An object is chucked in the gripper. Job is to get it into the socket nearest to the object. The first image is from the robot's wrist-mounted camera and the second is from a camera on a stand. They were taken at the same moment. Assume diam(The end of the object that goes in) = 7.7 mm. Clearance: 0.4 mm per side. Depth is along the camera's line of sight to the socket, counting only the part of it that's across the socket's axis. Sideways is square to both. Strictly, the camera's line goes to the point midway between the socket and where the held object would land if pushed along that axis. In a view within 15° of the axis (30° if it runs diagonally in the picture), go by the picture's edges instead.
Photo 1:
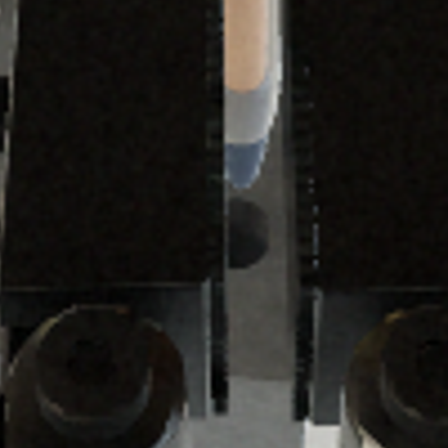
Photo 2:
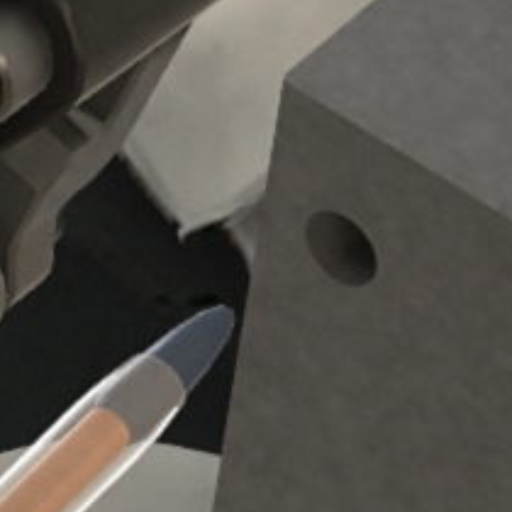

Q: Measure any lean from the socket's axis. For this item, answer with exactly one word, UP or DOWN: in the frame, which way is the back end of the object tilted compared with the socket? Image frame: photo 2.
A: DOWN

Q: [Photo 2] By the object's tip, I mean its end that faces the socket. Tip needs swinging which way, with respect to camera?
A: Away from the camera.

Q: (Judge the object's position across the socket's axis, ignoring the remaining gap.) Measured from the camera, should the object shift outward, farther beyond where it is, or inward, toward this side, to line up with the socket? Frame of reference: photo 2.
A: Outward

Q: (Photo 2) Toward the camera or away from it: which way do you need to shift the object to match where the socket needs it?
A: Away
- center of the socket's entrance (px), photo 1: [234, 233]
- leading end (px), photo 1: [241, 183]
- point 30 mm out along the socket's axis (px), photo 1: [236, 87]
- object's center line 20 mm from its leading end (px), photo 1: [242, 63]
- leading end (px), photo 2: [229, 310]
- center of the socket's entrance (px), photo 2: [341, 248]
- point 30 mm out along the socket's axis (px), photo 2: [151, 412]
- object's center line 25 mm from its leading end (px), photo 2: [67, 469]
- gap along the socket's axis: 17.2 mm
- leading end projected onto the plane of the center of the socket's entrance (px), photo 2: [337, 218]
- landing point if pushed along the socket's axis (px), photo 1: [239, 263]

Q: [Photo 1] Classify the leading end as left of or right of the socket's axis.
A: right
